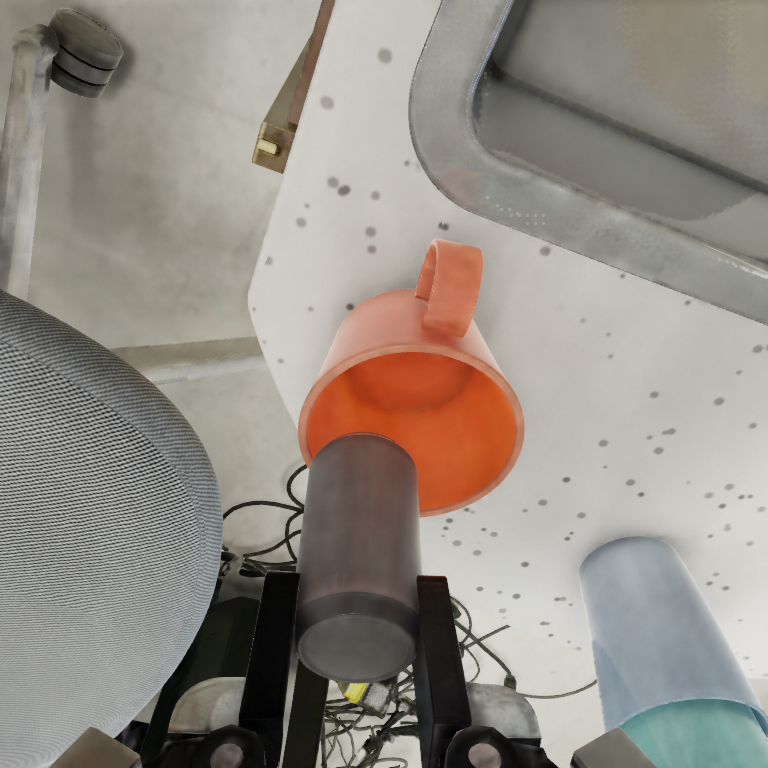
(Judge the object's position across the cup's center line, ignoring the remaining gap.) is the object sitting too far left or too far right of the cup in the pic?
too far left
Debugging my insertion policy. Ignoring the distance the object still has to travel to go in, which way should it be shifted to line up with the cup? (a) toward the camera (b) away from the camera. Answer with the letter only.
a
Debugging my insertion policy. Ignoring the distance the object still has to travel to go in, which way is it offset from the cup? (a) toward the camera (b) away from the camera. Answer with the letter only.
b
